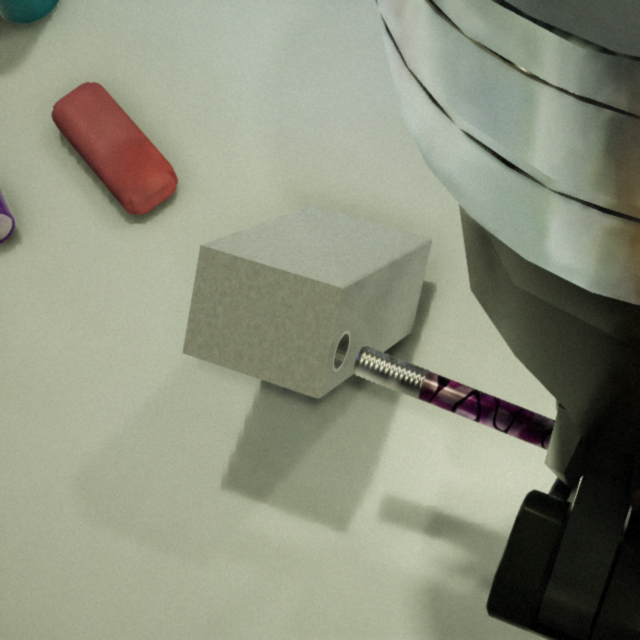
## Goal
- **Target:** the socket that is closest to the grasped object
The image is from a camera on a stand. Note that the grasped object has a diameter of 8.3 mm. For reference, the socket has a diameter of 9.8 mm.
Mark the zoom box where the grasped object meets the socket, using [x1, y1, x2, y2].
[300, 290, 490, 480]
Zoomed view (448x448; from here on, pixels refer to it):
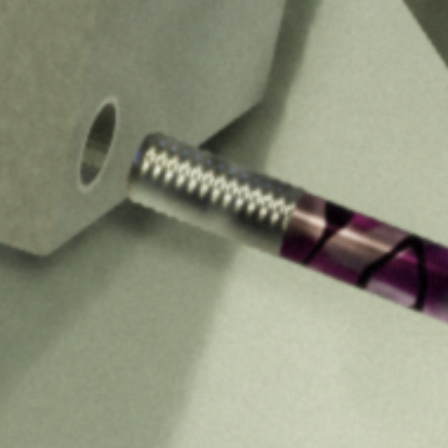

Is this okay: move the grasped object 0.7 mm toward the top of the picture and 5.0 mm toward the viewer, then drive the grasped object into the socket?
Not yet. That move goes the wrong way. Swing the grasped object's rear end 4° toward the top of the picture and 7° toward the viewer, pivoting on its leading end. Shift the grasped object 0.7 mm toward the top of the picture and 5.0 mm away from the viewer. Then guide it straight in.

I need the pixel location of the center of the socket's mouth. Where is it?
[98, 144]

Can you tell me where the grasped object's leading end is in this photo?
[137, 163]

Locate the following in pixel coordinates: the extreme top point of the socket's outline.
[111, 102]

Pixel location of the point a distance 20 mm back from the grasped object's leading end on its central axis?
[304, 229]

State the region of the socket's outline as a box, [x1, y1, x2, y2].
[80, 103, 115, 185]

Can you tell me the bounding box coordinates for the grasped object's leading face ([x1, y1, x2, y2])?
[122, 129, 152, 197]

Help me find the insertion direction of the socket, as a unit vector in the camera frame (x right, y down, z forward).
[-0.91, -0.28, 0.31]

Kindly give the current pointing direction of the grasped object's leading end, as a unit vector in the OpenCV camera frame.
[-0.91, -0.36, 0.20]

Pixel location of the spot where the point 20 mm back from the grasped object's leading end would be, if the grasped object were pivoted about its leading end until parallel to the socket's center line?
[304, 217]

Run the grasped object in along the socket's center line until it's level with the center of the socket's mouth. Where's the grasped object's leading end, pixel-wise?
[83, 146]

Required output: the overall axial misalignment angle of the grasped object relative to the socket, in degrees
8

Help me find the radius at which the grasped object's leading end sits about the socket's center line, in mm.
5.1
